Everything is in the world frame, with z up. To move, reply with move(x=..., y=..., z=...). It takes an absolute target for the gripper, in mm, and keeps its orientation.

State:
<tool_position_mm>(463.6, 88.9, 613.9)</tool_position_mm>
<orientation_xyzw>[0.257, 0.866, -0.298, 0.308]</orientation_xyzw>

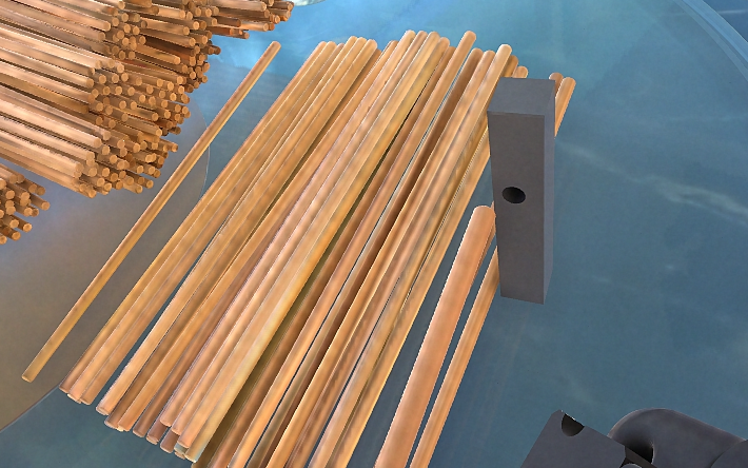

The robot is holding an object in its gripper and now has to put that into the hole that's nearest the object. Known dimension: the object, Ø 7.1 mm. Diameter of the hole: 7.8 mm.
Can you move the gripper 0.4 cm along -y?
move(x=463.6, y=84.9, z=613.9)
